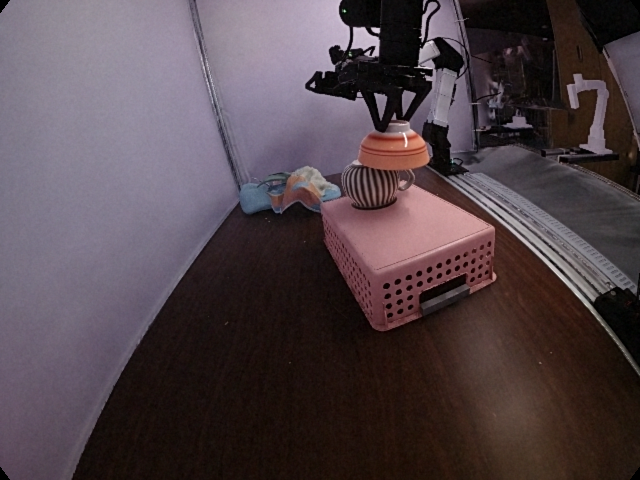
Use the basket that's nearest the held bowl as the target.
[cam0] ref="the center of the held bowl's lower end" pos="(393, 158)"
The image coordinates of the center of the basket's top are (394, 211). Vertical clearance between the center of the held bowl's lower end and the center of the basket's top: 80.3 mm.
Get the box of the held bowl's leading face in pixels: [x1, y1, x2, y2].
[357, 148, 429, 170]

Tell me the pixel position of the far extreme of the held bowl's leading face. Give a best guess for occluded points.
(392, 148)

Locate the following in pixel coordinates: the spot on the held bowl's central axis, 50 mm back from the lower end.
(392, 127)

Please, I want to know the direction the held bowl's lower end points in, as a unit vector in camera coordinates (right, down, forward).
[0.12, 0.82, 0.56]

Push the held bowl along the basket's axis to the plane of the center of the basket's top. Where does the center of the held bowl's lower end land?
(399, 204)

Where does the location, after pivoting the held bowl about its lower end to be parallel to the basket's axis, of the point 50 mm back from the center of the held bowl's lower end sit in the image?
(389, 127)

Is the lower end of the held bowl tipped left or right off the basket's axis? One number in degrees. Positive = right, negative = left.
-6

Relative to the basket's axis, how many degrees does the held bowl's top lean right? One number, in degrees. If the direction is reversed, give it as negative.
+6

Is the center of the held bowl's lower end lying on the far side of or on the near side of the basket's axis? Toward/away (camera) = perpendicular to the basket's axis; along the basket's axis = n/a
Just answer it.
Far side

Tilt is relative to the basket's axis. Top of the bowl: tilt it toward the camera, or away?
Away
